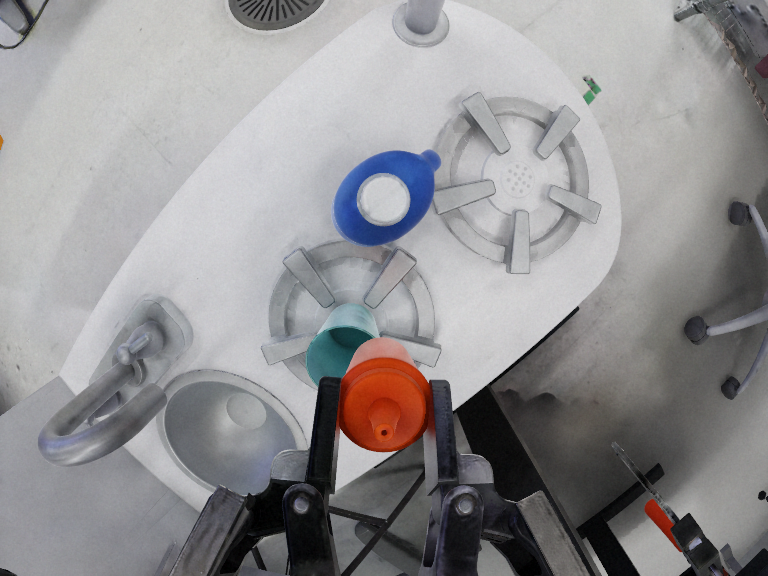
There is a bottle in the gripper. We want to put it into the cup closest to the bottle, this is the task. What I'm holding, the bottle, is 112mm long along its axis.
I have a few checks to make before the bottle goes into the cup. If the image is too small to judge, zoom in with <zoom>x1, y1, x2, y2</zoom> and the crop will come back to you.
<zoom>240, 196, 620, 576</zoom>
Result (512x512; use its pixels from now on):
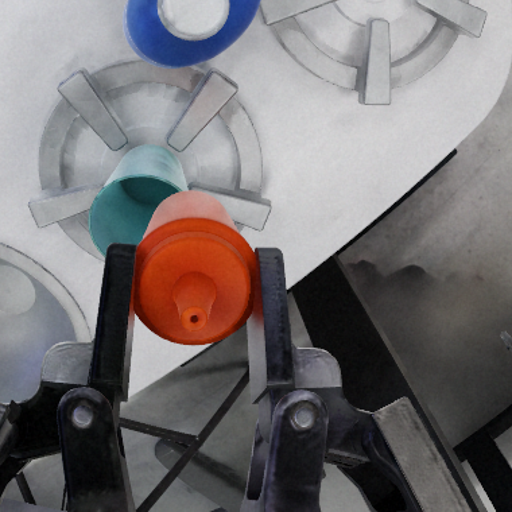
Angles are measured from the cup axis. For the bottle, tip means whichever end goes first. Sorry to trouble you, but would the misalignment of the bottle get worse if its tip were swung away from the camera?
Yes
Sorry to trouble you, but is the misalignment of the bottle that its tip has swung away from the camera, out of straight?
Yes
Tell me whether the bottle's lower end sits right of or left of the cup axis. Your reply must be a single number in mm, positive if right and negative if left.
21
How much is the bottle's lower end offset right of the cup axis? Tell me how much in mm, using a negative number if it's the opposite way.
21
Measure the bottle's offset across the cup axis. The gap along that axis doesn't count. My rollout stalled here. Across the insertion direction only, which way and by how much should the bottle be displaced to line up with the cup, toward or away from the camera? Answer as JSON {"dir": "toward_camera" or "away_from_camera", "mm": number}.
{"dir": "away_from_camera", "mm": 3}
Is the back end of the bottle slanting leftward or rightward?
It slants leftward.
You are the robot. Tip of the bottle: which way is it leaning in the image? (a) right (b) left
a
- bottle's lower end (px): [190, 230]
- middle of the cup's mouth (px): [142, 225]
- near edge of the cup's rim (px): [144, 176]
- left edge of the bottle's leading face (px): [149, 228]
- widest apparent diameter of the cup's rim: 104 px
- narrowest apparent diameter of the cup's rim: 93 px
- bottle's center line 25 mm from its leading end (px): [191, 241]
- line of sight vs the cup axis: 26°
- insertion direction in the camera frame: [-0.03, -0.24, 0.97]
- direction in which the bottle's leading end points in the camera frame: [-0.02, 0.05, 1.00]
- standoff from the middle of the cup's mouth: 8 mm
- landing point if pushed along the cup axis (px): [190, 223]
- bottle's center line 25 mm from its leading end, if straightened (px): [192, 259]
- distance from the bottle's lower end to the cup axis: 21 mm
